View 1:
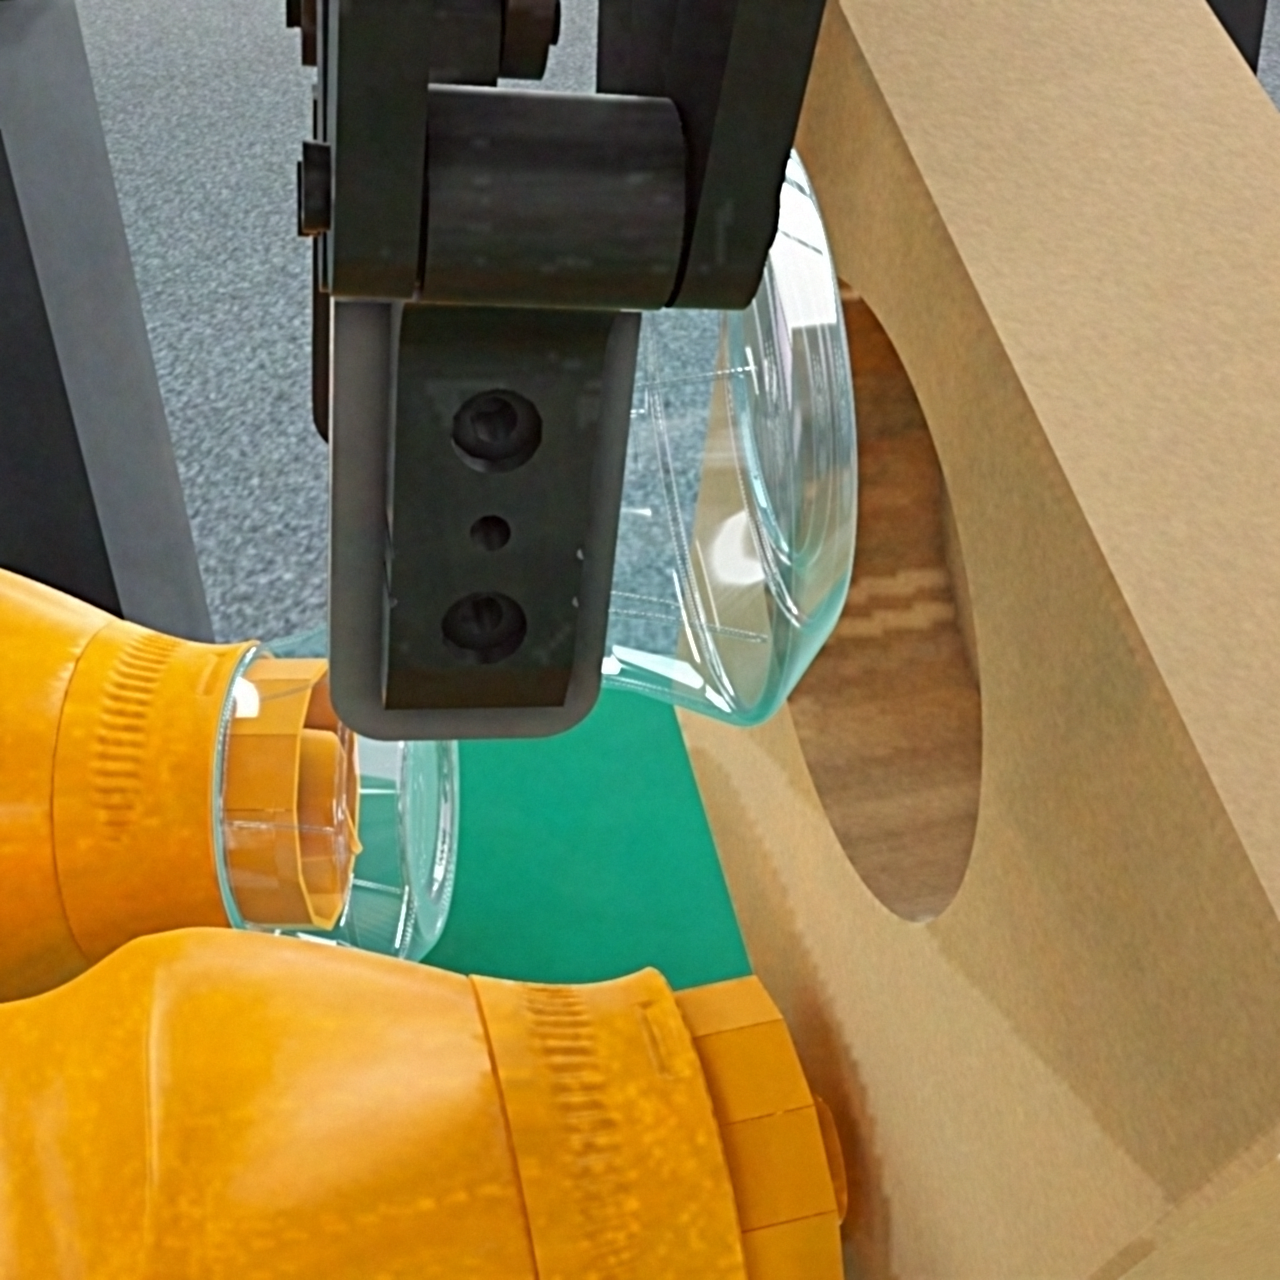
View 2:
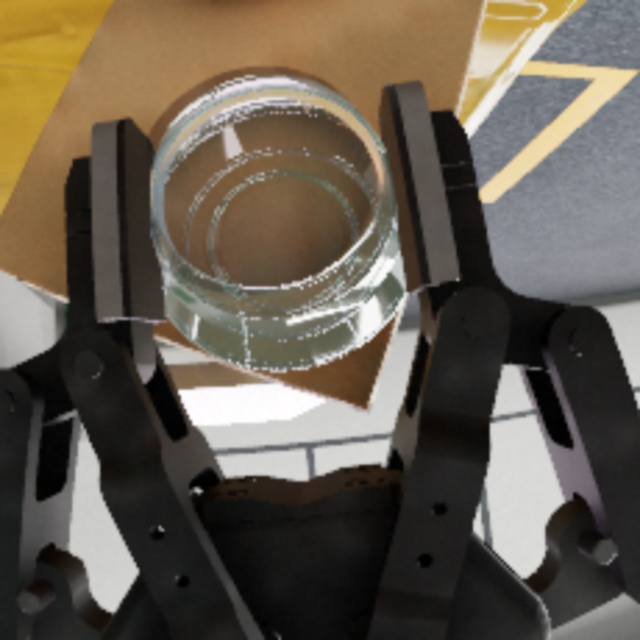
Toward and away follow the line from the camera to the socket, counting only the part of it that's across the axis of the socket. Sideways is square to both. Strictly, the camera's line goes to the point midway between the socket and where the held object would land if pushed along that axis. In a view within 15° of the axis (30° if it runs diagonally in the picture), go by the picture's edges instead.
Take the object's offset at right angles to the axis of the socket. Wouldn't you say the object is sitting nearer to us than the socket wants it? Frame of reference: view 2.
Yes
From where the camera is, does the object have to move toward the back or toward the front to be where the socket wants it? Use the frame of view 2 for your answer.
back
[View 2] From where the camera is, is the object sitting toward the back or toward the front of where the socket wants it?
front
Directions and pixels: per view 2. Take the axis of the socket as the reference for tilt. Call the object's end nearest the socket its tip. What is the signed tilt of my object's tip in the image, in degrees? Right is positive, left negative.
-4°
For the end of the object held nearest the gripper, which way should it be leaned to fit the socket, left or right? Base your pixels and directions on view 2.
left
